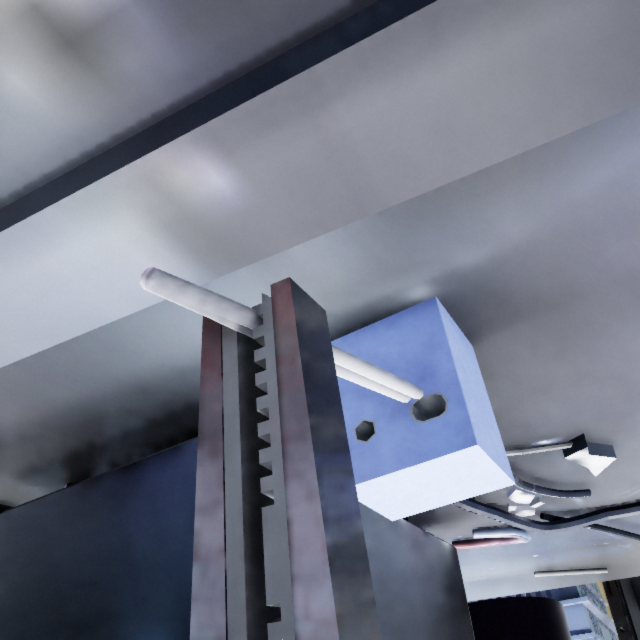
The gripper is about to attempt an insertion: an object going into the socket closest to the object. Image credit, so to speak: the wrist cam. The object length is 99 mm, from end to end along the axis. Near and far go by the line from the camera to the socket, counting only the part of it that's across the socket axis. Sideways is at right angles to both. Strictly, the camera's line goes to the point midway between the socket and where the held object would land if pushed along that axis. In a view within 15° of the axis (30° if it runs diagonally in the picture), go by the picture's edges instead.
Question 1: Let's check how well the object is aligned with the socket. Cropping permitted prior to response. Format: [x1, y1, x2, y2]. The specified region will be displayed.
[330, 300, 490, 460]
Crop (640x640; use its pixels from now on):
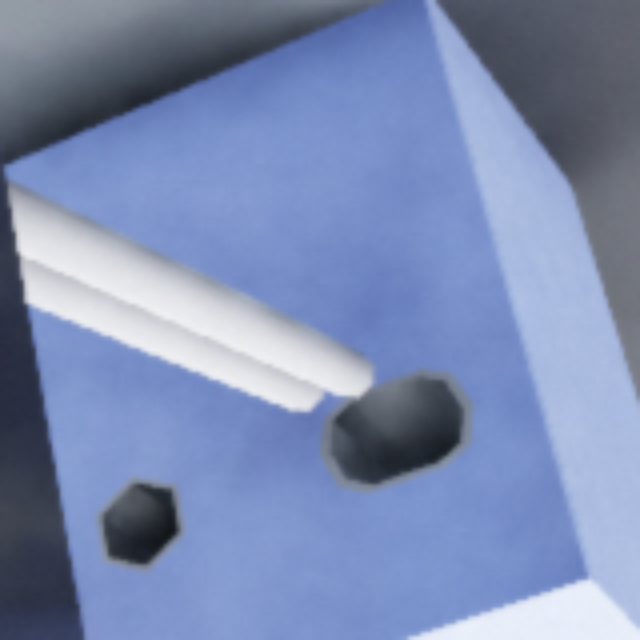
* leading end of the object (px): (329, 382)
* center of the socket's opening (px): (395, 430)
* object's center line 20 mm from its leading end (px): (213, 330)
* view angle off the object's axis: 22°
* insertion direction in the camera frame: [0.51, 0.48, 0.71]
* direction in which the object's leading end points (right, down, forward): [0.47, 0.26, 0.84]
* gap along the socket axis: 8 mm
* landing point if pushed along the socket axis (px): (374, 426)
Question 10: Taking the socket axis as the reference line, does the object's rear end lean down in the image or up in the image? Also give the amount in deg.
8° down
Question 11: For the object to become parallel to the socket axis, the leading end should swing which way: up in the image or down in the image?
down
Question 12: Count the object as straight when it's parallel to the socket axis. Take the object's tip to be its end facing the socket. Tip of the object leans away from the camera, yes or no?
Yes
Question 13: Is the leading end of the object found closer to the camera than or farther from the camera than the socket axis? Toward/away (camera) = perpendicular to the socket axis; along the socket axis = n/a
farther
